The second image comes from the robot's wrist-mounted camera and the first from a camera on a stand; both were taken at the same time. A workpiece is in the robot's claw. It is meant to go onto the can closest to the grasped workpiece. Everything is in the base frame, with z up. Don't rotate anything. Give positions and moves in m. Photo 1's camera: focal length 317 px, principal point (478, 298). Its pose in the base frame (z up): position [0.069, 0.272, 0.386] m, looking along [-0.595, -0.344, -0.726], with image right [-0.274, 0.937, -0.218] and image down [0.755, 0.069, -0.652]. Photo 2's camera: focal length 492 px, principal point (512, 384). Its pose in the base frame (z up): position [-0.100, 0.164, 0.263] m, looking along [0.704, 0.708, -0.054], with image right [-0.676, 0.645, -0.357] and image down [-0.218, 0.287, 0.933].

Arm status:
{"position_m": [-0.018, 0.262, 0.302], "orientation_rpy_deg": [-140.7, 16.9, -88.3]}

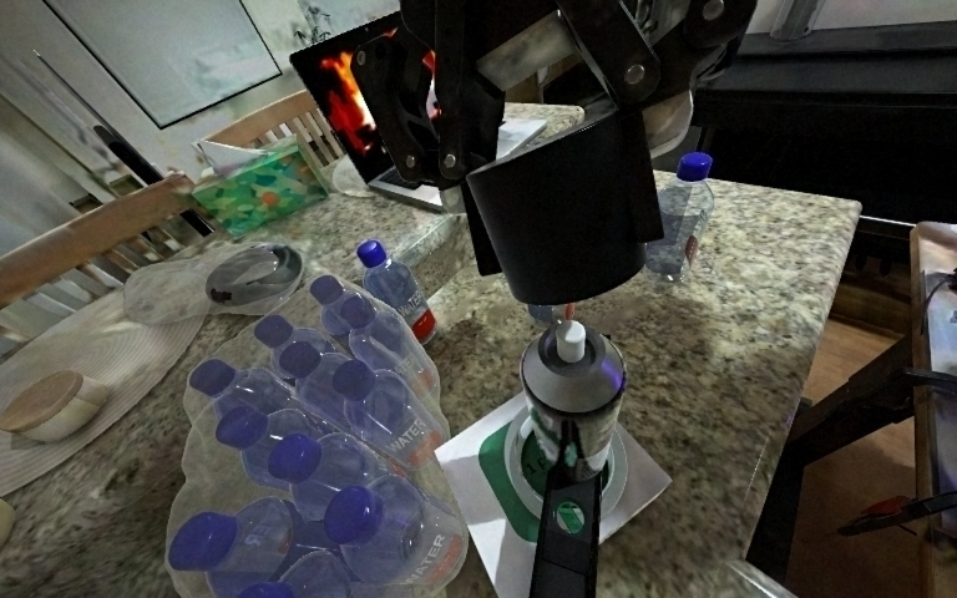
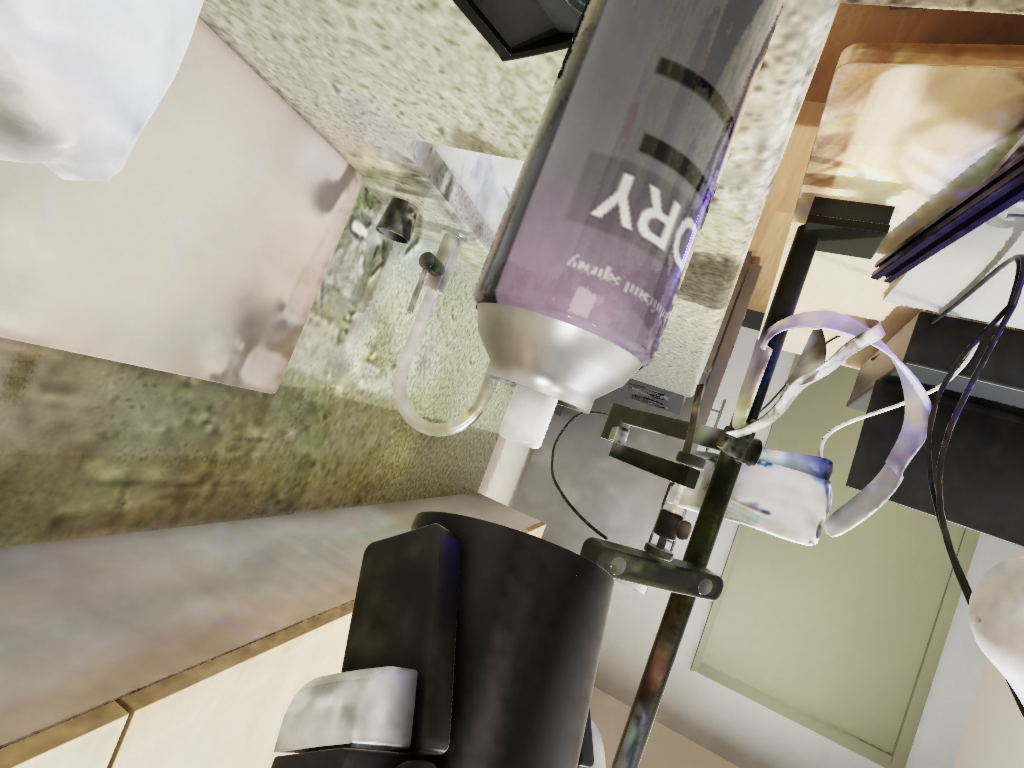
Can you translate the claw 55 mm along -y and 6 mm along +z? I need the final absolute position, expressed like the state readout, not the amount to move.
[-0.018, 0.207, 0.308]
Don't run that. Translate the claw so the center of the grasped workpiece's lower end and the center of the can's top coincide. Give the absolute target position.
[-0.007, 0.262, 0.277]
